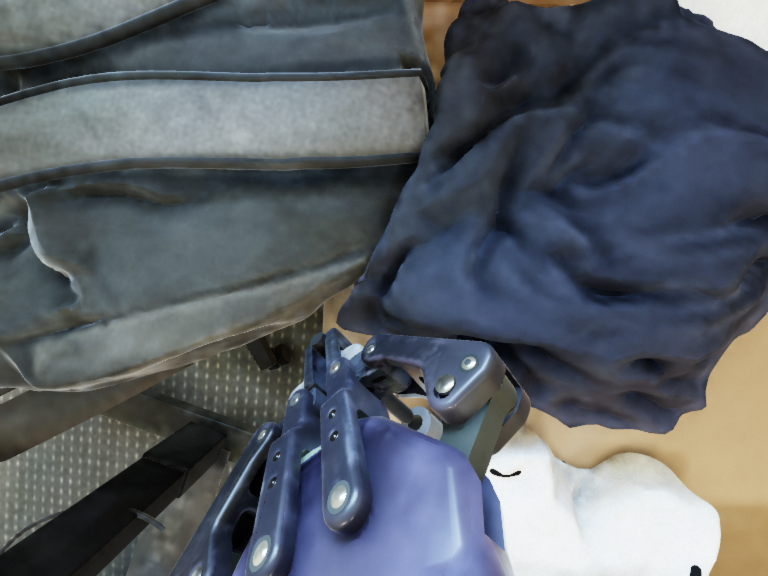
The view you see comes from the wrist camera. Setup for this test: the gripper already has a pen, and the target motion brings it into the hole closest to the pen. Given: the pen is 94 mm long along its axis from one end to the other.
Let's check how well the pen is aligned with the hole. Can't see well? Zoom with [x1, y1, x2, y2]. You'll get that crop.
[350, 370, 450, 470]
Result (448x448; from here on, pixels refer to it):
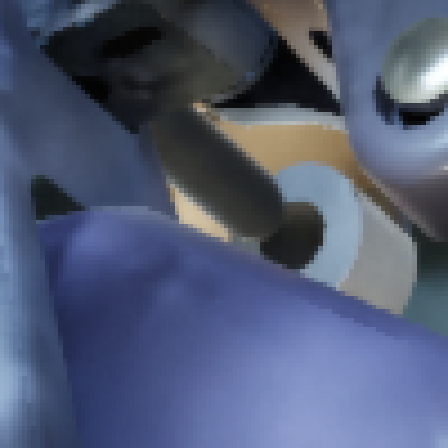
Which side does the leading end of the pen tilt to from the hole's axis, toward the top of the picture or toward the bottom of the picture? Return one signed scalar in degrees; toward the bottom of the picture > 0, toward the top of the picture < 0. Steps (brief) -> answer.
Leading end at (262, 213)
20 mm back along its center line: (189, 151)
If it were straight, that would be at (189, 149)
The difference has a component of 1.3 px toward the bottom of the picture
At about 6.96 px/mm, that's 1.3 / 6.96 = 0.2 mm
Its rear end leans asin(0.2 / 20) = 1° that way, so its leading end points toward the top of the picture
So: -1
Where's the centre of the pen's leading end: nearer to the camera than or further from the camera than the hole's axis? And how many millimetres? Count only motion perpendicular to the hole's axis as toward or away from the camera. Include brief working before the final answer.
Leading end at (262, 213), hole at (292, 236)
Gap along the axis ≈ 5.4 mm
Pushed straight in, it lands at (280, 230)
Its miss has a component of 13.2 px further from the camera
Scale that way ≈ 5.03 px/mm
Offset = 13.2 / 5.03 = 2.6 mm
So: 2.6 mm further
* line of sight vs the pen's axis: 42°
